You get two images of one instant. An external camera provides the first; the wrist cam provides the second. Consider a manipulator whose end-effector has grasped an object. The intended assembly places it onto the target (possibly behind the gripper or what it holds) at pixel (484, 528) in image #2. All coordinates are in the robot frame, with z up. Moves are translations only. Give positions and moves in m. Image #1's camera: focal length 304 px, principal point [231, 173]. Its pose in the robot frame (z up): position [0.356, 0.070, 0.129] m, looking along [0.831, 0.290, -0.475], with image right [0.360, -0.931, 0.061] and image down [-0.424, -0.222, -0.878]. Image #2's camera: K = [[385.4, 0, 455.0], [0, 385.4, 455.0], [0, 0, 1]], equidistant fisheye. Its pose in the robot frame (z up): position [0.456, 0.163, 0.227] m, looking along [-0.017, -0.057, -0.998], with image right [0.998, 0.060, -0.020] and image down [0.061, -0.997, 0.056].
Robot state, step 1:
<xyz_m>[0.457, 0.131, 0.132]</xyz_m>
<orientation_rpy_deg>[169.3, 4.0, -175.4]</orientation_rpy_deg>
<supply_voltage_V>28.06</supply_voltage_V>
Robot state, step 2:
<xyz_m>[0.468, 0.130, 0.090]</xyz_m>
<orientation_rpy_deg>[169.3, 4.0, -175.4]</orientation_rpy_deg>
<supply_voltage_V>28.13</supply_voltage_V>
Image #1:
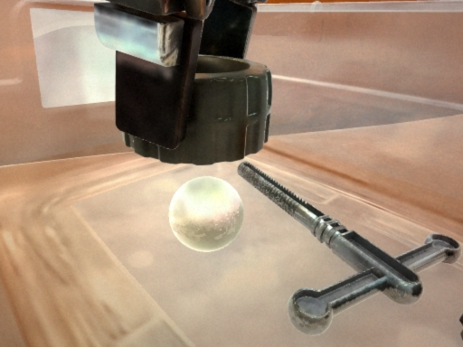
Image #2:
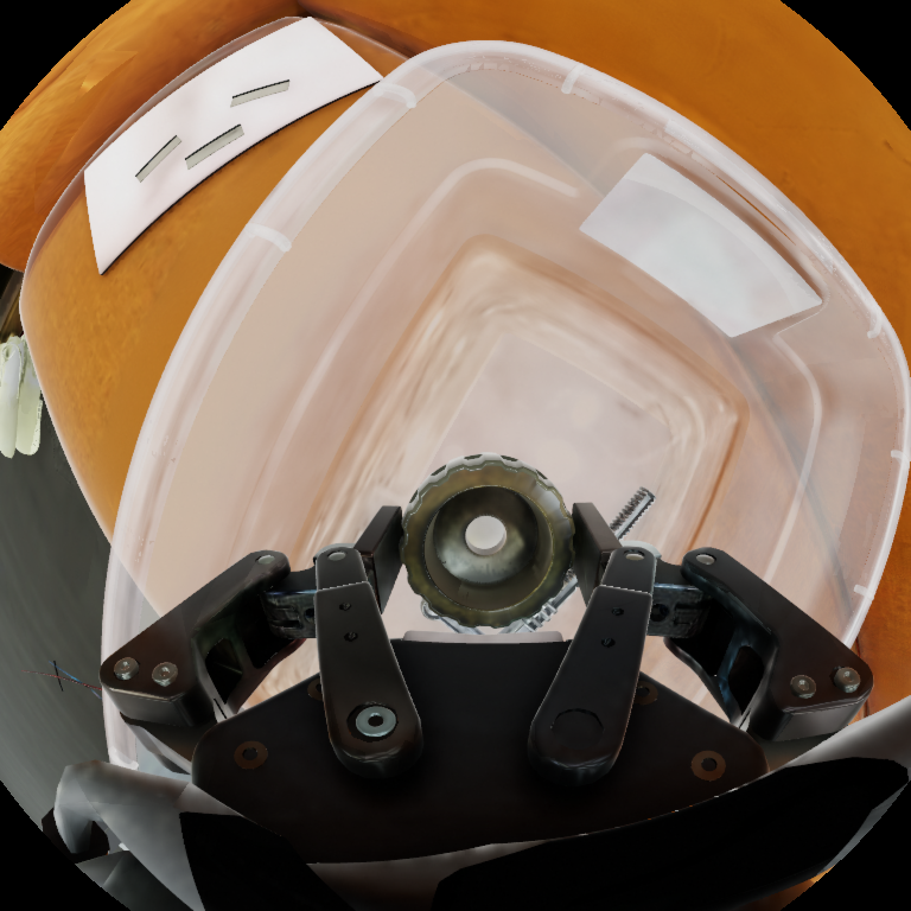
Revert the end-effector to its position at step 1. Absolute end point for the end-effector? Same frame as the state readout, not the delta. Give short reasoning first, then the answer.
Now at [0.468, 0.130, 0.090]
Move by [-0.011, 0.001, 0.042]
x: 0.468 - 0.011 = 0.457
y: 0.130 + 0.001 = 0.131
z: 0.090 + 0.042 = 0.132
=> [0.457, 0.131, 0.132]

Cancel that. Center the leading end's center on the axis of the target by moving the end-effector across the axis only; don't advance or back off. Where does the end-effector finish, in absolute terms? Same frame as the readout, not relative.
[0.469, 0.125, 0.090]
